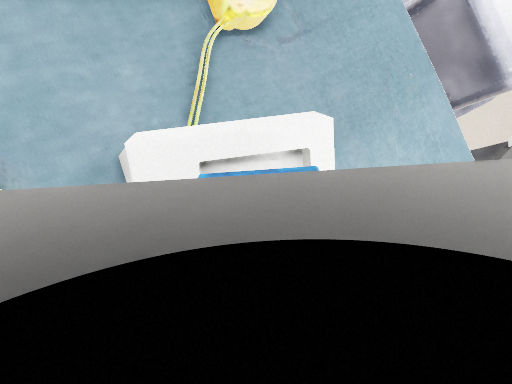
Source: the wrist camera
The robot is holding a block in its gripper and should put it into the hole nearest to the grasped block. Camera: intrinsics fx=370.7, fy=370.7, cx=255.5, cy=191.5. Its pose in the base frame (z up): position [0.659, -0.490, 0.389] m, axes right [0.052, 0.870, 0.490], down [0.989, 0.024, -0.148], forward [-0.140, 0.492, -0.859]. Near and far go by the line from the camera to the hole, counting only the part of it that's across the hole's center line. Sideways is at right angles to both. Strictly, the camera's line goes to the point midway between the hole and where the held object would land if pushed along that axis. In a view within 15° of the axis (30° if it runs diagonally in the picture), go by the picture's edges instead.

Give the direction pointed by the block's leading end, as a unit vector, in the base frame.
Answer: [-0.60, 0.42, -0.68]

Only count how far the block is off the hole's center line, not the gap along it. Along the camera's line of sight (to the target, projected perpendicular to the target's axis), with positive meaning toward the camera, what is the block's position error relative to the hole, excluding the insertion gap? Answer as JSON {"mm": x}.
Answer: {"mm": -2.7}

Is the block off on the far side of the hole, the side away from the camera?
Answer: Yes

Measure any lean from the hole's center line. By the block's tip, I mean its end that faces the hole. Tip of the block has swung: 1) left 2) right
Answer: 2

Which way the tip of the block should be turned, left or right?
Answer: It should be turned to the left.

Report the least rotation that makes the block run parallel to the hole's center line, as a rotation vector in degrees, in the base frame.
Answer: [-7, -12, -1]

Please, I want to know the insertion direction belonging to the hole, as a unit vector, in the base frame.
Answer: [-0.44, 0.33, -0.83]

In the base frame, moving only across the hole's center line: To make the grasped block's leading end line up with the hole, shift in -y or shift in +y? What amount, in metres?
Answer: +y, 0.0002 m

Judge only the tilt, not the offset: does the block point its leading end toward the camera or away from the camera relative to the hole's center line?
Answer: Toward
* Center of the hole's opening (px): (260, 207)
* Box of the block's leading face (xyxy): [197, 165, 319, 267]
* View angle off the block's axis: 34°
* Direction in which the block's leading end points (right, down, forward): [0.00, -0.49, 0.87]
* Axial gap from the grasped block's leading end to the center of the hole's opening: 0.0124 m
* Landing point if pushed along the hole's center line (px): (258, 212)
